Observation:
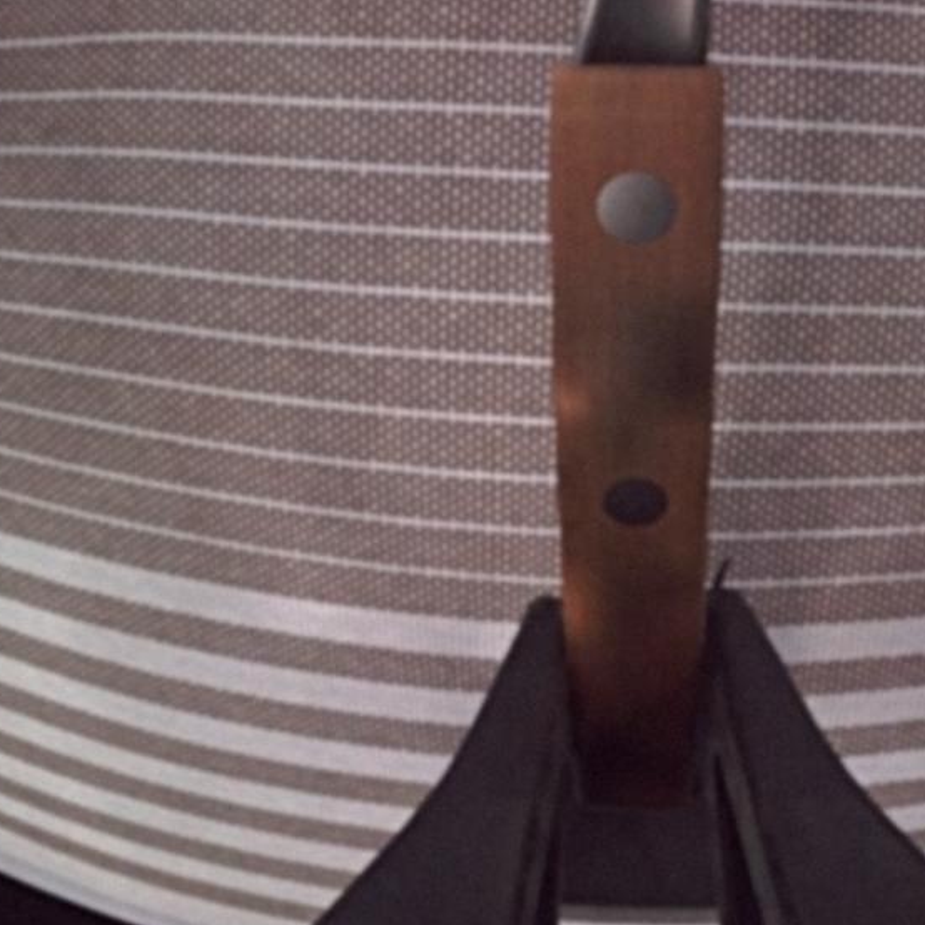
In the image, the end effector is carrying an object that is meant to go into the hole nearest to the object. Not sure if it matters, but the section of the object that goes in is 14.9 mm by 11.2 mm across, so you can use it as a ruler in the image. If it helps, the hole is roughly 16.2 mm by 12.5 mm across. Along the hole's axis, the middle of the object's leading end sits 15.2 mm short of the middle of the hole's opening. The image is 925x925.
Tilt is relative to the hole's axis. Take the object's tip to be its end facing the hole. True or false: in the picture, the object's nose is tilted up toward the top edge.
False

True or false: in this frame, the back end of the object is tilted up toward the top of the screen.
True

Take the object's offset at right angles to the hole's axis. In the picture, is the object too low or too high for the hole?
It's too low in the picture.

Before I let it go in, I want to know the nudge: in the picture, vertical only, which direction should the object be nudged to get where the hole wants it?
Up

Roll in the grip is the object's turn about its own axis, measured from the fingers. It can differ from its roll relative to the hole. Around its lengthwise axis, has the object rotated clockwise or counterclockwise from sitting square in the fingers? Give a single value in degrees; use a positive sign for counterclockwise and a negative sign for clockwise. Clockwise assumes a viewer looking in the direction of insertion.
-1.8

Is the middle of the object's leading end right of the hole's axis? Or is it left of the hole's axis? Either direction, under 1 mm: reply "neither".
left

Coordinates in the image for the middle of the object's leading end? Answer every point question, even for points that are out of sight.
(634, 782)

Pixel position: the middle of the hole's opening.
(649, 761)

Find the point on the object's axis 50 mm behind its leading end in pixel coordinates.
(640, 536)

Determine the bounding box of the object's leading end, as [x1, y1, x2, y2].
[579, 749, 686, 814]

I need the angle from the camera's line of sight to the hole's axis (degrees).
14.7 deg

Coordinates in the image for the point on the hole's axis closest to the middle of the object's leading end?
(652, 735)

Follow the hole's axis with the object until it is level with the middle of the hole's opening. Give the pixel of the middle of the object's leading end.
(633, 803)

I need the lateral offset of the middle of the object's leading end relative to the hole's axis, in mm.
7.6 mm
